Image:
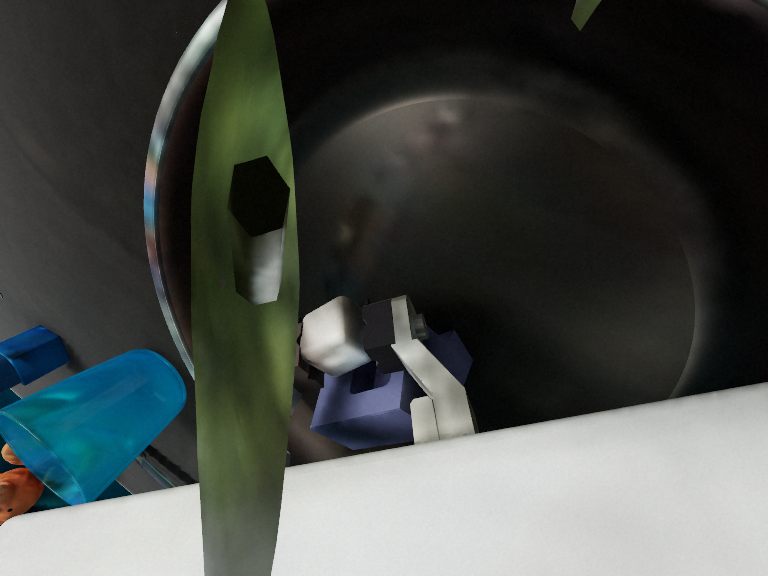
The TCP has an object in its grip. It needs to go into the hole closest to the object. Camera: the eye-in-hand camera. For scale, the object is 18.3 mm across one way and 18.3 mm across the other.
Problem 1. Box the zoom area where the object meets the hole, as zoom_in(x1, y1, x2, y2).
zoom_in(290, 290, 420, 420)
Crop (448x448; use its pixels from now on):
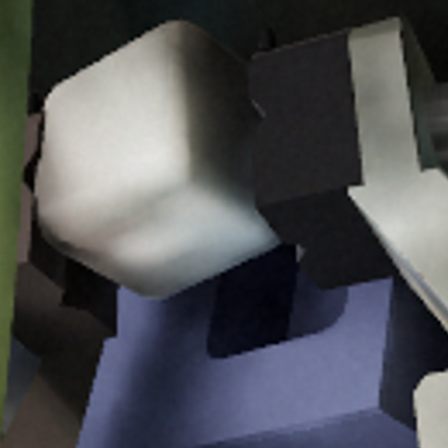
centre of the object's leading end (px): (230, 202)
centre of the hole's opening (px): (284, 258)
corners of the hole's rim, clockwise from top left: (235, 202), (367, 154), (343, 326), (201, 364)
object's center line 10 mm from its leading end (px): (161, 157)
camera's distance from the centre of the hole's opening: 13.2 cm
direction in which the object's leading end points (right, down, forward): [0.60, 0.52, 0.61]
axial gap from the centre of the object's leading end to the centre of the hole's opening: 0.0090 m
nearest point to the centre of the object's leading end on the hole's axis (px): (222, 217)
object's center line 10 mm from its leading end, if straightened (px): (156, 152)
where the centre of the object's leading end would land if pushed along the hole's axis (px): (292, 245)

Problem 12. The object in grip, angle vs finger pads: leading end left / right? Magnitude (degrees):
right, 19°

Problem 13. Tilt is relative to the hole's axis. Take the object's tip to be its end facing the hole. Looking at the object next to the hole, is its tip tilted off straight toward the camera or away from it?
Its tip is tilted off away from the camera.

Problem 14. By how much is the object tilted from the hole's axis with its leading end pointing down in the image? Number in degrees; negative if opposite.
-1

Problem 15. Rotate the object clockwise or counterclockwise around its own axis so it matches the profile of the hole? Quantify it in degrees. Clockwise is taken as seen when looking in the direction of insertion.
clockwise, 10°

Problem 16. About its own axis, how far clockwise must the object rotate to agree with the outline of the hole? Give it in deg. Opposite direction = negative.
10
